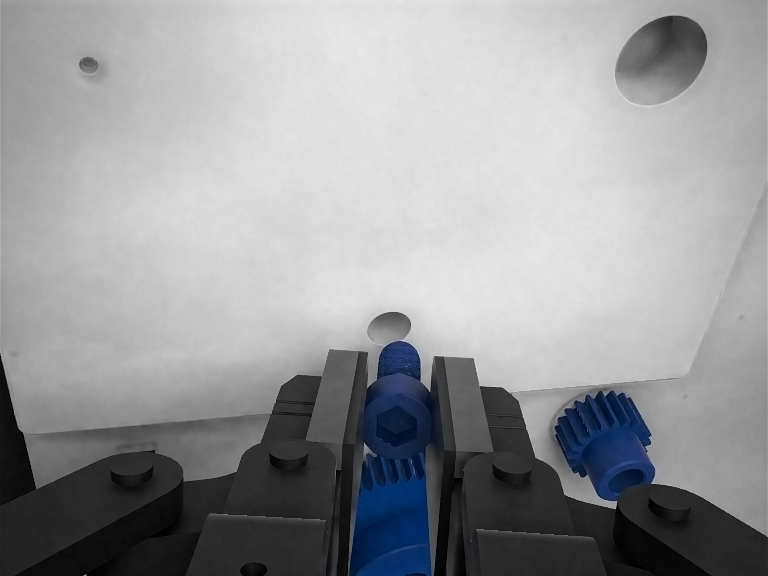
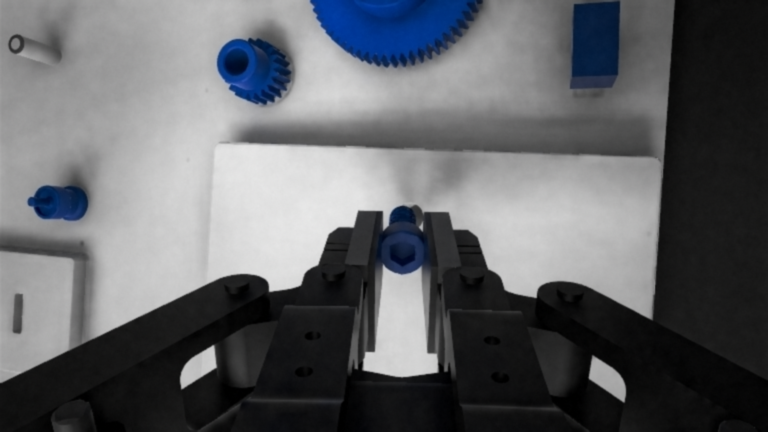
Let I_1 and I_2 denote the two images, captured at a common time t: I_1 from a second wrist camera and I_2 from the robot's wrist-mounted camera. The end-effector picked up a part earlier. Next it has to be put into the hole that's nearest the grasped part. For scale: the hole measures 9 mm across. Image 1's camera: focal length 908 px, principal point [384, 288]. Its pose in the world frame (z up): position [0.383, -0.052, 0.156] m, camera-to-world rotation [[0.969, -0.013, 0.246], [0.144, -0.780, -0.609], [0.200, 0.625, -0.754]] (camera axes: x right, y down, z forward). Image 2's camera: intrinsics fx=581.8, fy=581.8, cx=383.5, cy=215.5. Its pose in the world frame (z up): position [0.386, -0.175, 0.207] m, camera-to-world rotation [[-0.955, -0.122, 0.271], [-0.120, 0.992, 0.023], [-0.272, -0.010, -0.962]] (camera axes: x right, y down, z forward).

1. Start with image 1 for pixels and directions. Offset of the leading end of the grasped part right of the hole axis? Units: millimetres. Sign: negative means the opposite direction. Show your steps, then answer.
Leading end at [399, 360], hole at [389, 329]
Gap along the axis ≈ 9.7 mm
Pushed straight in, it lands at [389, 328]
Its miss has a component of 0.6 px right
Scale that way ≈ 4.87 px/mm
Offset = 0.6 / 4.87 = 0.1 mm
Answer: 0.1
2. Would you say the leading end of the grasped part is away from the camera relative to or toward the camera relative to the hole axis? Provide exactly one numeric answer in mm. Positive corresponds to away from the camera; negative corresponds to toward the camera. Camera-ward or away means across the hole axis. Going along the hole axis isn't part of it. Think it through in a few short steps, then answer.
Image 1: leading end at [399, 360], hole at [389, 329]
Image 2: leading end at [402, 217], hole at [409, 216]
Let g be the gap along the axis, d the offset away from image 1's camera, and s the offset to the right in image 1
s ≈ 0.1 mm
In image 1 it looks 6.4 mm out along the axis: 0.69 g + 0.72 d = 6.4
In image 2 it looks 0.3 mm across the axis (down is positive): -0.96 d + 0.28 s = 0.3
Solving: g = 9.6 mm, d = -0.3 mm
Answer: -0.3
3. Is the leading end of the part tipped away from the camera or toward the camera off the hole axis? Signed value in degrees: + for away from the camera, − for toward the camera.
23
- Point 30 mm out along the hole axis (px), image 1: [423, 438]
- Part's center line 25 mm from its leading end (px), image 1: [397, 418]
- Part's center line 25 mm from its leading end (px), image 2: [402, 248]
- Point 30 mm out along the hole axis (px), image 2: [385, 215]
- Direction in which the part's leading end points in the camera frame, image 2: [0.03, -0.34, 0.94]
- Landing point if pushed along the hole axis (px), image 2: [409, 217]
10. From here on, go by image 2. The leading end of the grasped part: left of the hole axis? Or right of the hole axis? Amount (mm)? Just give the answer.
Left, 0.1 mm
